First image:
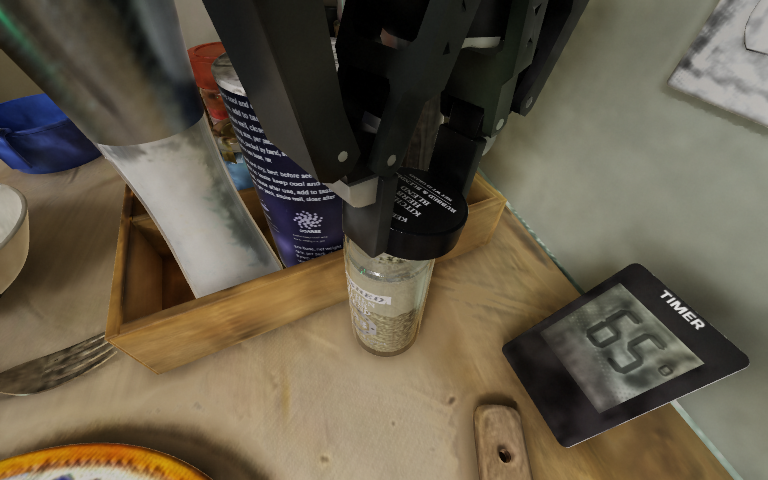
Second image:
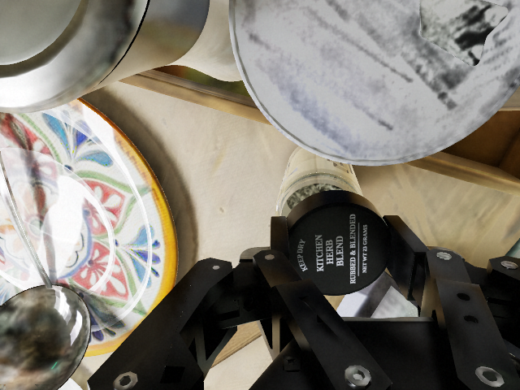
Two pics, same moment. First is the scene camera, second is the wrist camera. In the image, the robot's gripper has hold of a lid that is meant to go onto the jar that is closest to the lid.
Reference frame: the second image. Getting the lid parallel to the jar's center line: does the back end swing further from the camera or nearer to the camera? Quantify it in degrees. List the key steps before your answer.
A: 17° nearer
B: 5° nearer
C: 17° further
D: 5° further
If it were straight, the lid would be seen about 26° from end-on
It's seen about 31° from end-on
Its back end leans 31 - 26 = 5° further from the camera, so its leading end points nearer to the camera
Answer: B
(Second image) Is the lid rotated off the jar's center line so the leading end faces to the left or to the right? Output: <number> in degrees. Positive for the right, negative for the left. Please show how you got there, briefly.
Leading end at x=332, y=236
10 mm back along its center line: x=336, y=247
If it were straight, that would be at x=333, y=246
The difference has a component of 2.7 px to the right
At about 2.25 px/mm, that's 2.7 / 2.25 = 1.2 mm
Its back end leans asin(1.2 / 10) = 7° that way, so its leading end points to the left
Answer: -7
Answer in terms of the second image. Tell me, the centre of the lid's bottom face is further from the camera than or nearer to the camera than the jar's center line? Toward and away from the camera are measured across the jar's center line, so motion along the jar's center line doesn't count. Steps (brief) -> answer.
The second image: leading end at x=332, y=236, jar at x=320, y=222
The first image: leading end at x=407, y=221, jar at x=390, y=229
Let g be the gap along the axis, d the offset away from the second image's camera, and s the offset to the right in the second image
s ≈ 5.3 mm
In the second image it looks 7.1 mm out along the axis: 0.4 g + 0.91 d - 0.03 s = 7.1
In the first image it looks 4.2 mm out along the axis: 0.7 g - 0.45 d + 0.55 s = 4.2
Solving: g = 5.4 mm, d = 5.6 mm
Answer: Further
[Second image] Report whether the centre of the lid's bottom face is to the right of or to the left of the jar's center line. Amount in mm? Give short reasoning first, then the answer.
Leading end at x=332, y=236, jar at x=320, y=222
Gap along the axis ≈ 5.4 mm
Pushed straight on, it lands at x=331, y=231
Its miss has a component of 11.0 px to the right
Scale that way ≈ 2.06 px/mm
Offset = 11.0 / 2.06 = 5.3 mm
Answer: 5.3 mm right
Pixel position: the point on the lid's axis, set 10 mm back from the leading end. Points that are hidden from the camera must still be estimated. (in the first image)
x=412, y=204
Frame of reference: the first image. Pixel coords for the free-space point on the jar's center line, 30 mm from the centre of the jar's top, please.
x=393, y=177
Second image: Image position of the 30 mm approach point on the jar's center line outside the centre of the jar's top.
x=321, y=251
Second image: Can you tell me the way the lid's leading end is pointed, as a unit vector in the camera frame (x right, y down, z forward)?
[0.02, -0.39, 0.92]
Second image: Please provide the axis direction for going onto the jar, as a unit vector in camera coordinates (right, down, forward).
[0.15, -0.33, 0.93]
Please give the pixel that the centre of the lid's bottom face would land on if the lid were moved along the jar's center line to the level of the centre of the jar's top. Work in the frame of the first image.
x=406, y=229
